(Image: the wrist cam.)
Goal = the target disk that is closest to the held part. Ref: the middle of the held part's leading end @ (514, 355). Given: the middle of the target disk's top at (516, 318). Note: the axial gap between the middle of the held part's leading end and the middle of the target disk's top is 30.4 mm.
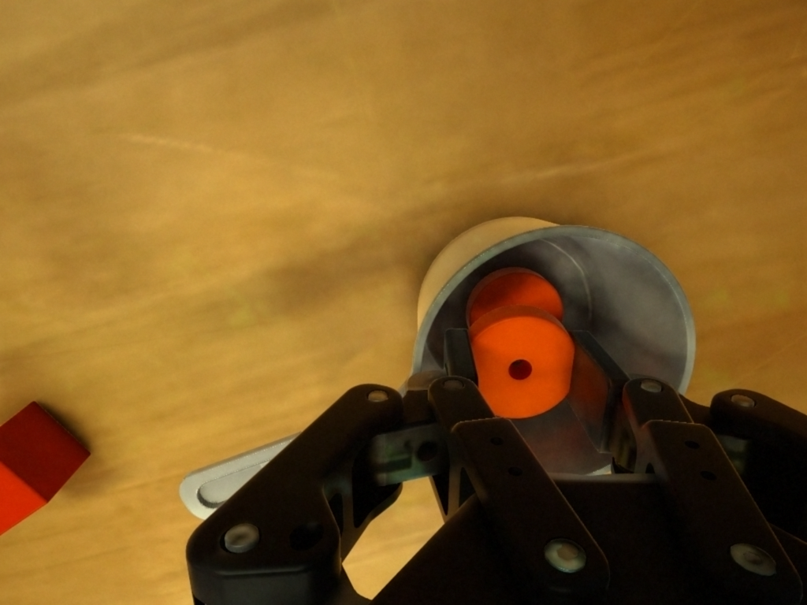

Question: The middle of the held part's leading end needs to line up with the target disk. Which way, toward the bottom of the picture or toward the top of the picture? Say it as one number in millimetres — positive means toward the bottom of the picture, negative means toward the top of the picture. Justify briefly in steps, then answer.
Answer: Leading end at (514, 355), target disk at (516, 318)
Gap along the axis ≈ 30.4 mm
Pushed straight on, it lands at (494, 323)
Its miss has a component of 4.2 px toward the bottom of the picture
Scale that way ≈ 2.43 px/mm
Offset = 4.2 / 2.43 = 1.7 mm
Final answer: -1.7
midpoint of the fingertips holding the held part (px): (514, 355)
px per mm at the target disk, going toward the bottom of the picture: 2.4
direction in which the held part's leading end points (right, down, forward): [0.02, -0.37, 0.93]
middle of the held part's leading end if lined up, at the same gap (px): (540, 349)
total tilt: 6 degrees
